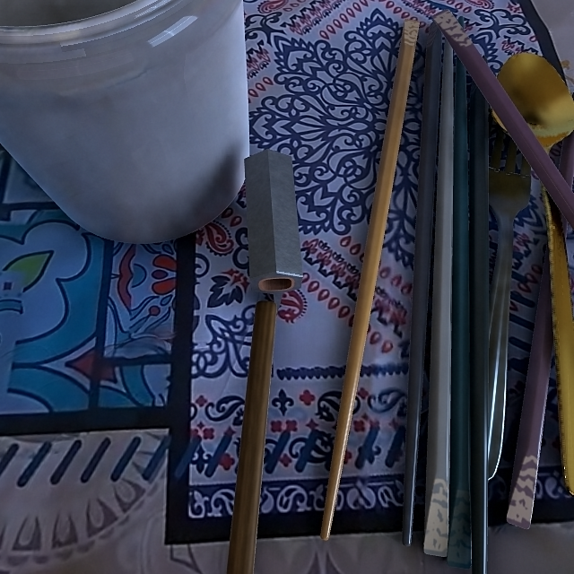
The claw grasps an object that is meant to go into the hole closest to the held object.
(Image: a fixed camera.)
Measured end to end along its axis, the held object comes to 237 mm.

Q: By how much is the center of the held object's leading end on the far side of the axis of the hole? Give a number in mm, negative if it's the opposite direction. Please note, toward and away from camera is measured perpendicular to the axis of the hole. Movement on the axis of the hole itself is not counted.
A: 8.4

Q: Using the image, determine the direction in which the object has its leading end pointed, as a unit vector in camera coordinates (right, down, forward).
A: [0.07, -0.90, 0.43]

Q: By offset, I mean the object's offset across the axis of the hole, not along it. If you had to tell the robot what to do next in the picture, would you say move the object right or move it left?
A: I'd say move it right.

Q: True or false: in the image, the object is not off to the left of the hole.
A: False

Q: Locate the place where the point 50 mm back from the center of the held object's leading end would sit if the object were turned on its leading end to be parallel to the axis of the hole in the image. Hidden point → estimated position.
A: (276, 466)

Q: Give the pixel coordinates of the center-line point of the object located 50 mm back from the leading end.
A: (250, 465)

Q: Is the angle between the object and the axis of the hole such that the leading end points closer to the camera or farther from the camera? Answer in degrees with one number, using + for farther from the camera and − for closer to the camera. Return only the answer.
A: 4.4

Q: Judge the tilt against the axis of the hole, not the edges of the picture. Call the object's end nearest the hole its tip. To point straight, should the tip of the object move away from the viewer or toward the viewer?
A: toward

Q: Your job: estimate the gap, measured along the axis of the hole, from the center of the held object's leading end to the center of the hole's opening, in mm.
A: 3.4 mm

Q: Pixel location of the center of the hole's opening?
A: (276, 284)
